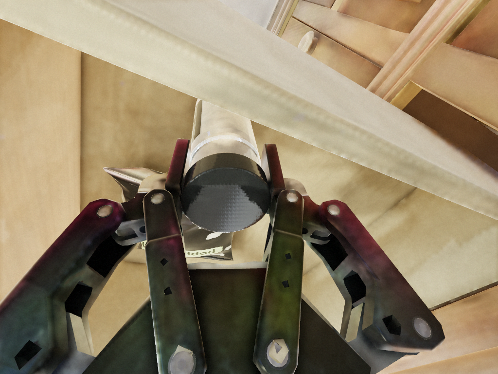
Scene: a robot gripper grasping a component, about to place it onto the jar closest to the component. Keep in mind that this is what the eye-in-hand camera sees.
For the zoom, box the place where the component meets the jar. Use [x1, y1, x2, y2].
[150, 90, 300, 240]
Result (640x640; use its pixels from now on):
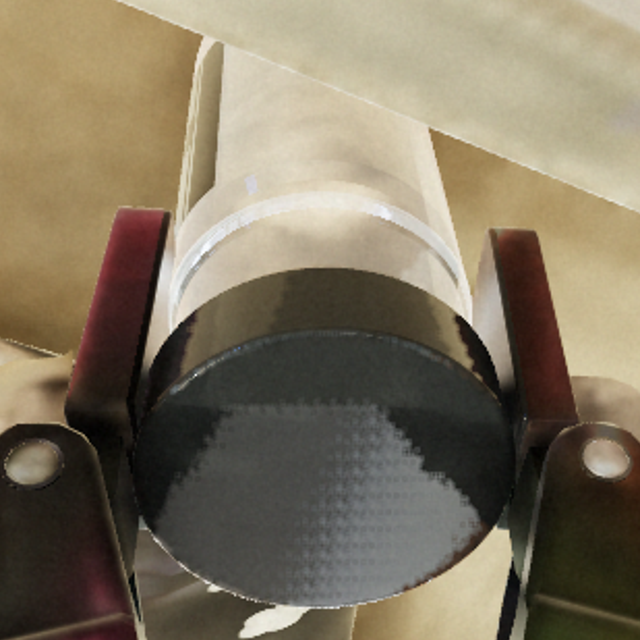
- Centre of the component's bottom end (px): [325, 419]
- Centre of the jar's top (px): [326, 390]
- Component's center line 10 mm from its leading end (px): [328, 473]
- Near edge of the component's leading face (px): [317, 265]
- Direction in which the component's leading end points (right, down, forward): [-0.11, -0.64, 0.76]
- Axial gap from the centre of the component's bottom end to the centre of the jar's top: 5 mm
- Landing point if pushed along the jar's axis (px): [324, 391]
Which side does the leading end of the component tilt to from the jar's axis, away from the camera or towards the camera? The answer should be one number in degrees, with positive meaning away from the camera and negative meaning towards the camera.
4
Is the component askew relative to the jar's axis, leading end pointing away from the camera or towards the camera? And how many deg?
4° away
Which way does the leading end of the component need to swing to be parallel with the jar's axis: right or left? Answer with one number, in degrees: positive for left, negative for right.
0
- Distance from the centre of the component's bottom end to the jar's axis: 0 mm
